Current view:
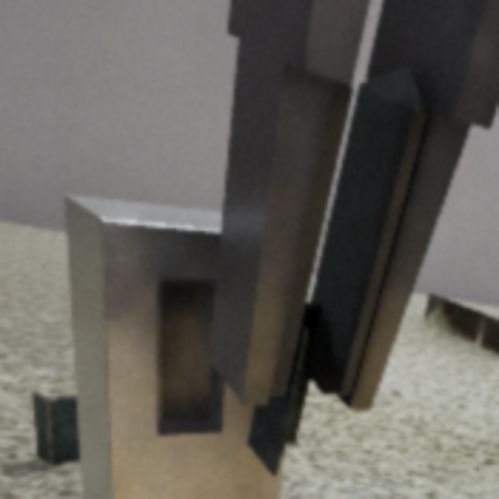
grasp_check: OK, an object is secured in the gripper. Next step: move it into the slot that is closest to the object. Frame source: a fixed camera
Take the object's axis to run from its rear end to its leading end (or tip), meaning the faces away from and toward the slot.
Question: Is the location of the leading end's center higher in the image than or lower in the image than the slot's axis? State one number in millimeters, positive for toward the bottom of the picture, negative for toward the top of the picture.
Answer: -2.2
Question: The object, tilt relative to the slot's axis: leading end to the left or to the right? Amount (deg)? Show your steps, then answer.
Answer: Leading end at (283, 374)
10 mm back along its center line: (309, 401)
If it were straight, that would be at (311, 394)
The difference has a component of 2.1 px to the left
At about 5.76 px/mm, that's 2.1 / 5.76 = 0.4 mm
Its rear end leans asin(0.4 / 10) = 2° that way, so its leading end points to the right
Answer: right, 2 degrees
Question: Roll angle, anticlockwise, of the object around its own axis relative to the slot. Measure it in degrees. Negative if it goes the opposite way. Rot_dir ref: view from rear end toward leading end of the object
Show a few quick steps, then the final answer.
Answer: Across its leading end, its midline runs from (269, 441) to (299, 300)
Matched to the slot, that would run from (274, 441) to (294, 300)
So it's rolled about 4° clockwise
Answer: -4
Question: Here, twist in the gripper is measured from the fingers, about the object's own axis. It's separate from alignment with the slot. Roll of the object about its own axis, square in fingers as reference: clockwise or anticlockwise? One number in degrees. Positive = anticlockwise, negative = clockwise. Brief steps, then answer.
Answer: Across its leading end, its midline runs from (269, 441) to (299, 300)
Square in the fingers, that would run from (270, 441) to (299, 300)
So it's rolled about 0°
Answer: 0
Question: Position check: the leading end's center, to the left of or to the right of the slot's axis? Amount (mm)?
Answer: right, 8.8 mm
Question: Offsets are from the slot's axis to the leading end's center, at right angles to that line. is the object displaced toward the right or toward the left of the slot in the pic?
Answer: toward the right
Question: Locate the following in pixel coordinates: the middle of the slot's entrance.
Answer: (192, 360)
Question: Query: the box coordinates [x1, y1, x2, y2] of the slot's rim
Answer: [157, 277, 229, 435]
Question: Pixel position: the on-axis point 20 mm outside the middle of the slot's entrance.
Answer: (235, 397)
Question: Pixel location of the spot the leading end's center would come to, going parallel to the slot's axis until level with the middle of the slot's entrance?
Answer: (235, 339)
